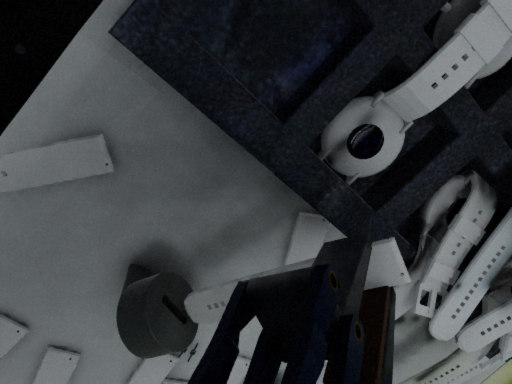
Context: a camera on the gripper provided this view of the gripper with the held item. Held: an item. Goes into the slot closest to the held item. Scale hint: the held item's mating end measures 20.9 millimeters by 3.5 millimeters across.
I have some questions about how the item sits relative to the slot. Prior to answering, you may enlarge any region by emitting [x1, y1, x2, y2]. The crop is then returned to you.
[150, 250, 250, 350]
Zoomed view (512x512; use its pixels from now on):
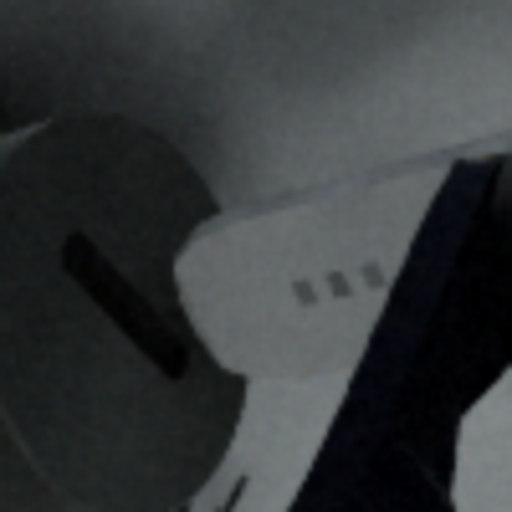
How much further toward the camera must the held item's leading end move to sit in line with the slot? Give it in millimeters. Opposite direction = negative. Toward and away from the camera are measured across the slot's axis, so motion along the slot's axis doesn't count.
4.8
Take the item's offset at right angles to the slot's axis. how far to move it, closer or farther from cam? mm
closer, 4.8 mm
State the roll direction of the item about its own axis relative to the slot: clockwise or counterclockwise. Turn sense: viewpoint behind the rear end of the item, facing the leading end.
clockwise
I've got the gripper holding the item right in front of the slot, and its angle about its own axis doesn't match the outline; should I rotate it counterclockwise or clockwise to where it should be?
Rotate it 20° counterclockwise.
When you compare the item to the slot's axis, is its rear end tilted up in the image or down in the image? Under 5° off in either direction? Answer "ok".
ok
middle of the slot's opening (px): (126, 307)
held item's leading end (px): (190, 313)
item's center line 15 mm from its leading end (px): (299, 287)
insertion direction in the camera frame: [-0.85, 0.34, 0.40]
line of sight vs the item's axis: 51°
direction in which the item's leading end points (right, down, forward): [-0.85, 0.32, 0.42]
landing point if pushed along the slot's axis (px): (159, 322)
